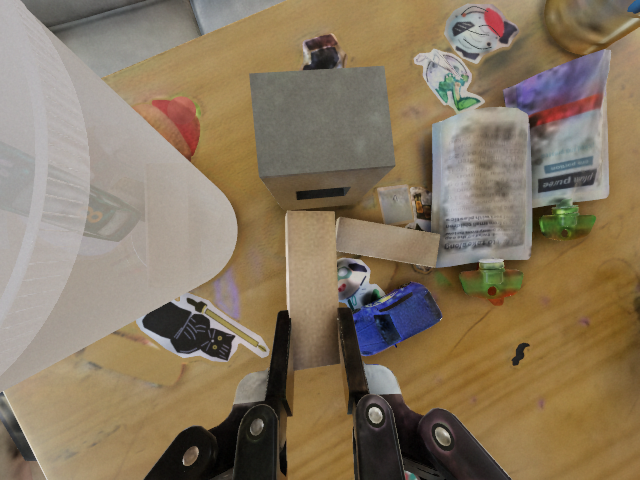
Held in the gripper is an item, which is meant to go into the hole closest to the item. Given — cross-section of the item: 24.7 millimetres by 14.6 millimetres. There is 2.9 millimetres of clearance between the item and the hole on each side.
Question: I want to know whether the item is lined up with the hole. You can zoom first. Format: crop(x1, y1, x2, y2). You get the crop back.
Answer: crop(150, 120, 430, 400)
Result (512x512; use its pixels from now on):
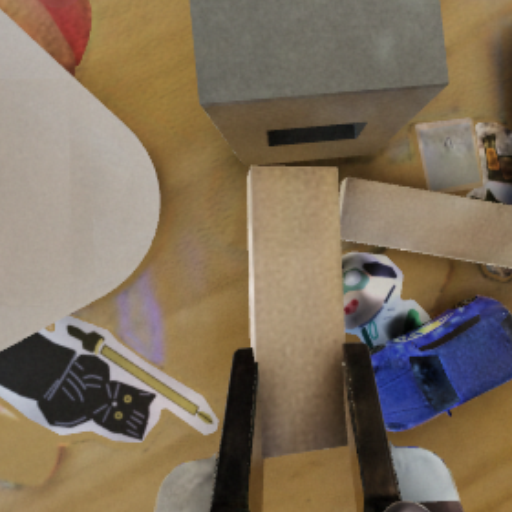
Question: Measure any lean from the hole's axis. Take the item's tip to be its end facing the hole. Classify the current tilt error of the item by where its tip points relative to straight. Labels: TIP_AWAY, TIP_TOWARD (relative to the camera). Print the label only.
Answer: TIP_AWAY
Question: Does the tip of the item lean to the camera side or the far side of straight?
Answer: It leans to the far side, by 4°.
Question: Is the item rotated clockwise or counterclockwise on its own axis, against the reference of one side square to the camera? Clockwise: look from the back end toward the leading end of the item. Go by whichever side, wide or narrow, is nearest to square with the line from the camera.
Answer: clockwise
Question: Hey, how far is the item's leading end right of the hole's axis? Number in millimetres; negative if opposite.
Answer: -8.3
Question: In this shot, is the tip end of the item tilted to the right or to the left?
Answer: It's tilted to the right.
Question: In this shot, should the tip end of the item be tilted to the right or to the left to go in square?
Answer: It should be tilted to the left.
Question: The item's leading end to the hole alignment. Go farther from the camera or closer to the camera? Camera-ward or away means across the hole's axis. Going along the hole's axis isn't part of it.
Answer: farther
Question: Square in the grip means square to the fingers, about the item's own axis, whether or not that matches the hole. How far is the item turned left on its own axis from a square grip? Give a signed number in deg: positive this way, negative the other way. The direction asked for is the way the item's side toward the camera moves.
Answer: -12
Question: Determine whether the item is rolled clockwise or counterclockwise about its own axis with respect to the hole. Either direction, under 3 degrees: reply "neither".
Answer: clockwise
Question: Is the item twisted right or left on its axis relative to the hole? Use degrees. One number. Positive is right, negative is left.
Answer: 10
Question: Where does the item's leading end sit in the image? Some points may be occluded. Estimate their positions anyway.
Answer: [290, 171]
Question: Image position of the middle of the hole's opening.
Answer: [314, 135]
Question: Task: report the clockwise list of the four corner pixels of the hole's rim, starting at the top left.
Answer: [264, 130], [368, 121], [356, 138], [268, 146]
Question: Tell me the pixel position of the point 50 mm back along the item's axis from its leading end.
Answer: [296, 346]
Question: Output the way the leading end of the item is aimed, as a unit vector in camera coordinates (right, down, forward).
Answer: [-0.04, -1.00, 0.09]
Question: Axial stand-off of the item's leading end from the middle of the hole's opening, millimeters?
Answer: 12.1 mm
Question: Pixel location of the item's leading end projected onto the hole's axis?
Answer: [318, 172]
